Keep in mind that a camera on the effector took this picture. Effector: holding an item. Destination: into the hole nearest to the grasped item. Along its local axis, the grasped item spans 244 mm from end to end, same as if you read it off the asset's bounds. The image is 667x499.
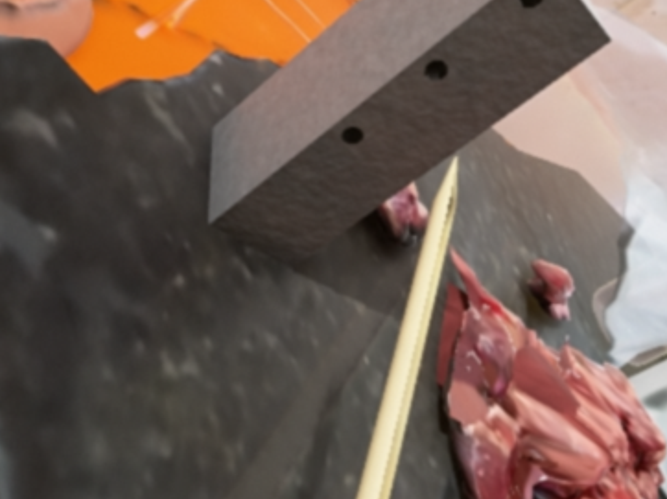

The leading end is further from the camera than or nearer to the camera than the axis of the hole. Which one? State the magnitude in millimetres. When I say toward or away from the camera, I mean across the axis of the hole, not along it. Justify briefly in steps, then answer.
Leading end at x=456, y=157, hole at x=436, y=70
Gap along the axis ≈ 28.9 mm
Pushed straight in, it lands at x=435, y=80
Its miss has a component of 8.9 px further from the camera
Scale that way ≈ 3.27 px/mm
Offset = 8.9 / 3.27 = 2.7 mm
So: further, 2.7 mm
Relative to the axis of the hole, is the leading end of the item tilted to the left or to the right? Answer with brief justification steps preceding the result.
Leading end at x=456, y=157
50 mm back along its center line: x=412, y=334
If it were straight, that would be at x=506, y=343
The difference has a component of 86.6 px to the left
At about 5.56 px/mm, that's 86.6 / 5.56 = 15.6 mm
Its tail end leans asin(15.6 / 50) = 18° that way, so its leading end points to the right
So: right
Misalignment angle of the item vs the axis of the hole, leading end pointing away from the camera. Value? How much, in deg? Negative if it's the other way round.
8
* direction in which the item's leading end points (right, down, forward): [0.17, -0.71, 0.68]
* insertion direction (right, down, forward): [-0.16, -0.75, 0.64]
